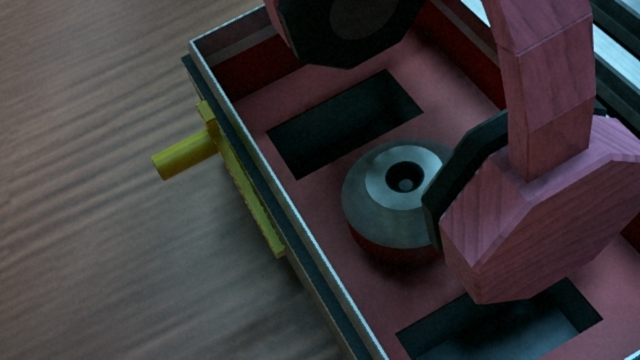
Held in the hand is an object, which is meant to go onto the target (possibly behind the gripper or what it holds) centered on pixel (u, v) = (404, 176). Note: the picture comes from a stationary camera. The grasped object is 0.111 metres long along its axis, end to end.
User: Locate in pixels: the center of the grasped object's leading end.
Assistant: (435, 129)
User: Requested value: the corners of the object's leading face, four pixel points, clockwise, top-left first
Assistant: (313, 33), (372, 1), (599, 257), (523, 304)
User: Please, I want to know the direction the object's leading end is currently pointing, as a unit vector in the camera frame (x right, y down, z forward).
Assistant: [0.22, 0.53, 0.82]
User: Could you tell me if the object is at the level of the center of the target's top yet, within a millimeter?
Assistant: no
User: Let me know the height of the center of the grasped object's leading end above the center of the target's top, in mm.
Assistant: 7.7
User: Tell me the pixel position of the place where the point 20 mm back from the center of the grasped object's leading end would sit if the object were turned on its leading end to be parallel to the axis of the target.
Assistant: (429, 79)
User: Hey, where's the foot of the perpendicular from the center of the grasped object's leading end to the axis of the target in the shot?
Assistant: (401, 159)
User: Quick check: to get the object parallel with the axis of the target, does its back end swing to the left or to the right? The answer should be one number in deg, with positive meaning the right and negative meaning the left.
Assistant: 1
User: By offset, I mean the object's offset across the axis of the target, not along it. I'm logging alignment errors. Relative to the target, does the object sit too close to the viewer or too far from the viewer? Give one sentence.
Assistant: It sits too far from the viewer.
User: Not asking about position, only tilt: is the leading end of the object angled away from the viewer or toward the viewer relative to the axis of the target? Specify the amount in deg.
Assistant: 3° away
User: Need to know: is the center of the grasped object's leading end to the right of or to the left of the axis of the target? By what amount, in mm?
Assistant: 10.4 mm right
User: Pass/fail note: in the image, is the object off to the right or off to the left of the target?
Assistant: Off to the right
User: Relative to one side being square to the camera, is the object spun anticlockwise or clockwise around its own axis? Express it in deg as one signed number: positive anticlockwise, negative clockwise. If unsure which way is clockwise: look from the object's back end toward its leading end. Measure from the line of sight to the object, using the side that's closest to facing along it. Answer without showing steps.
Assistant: 25
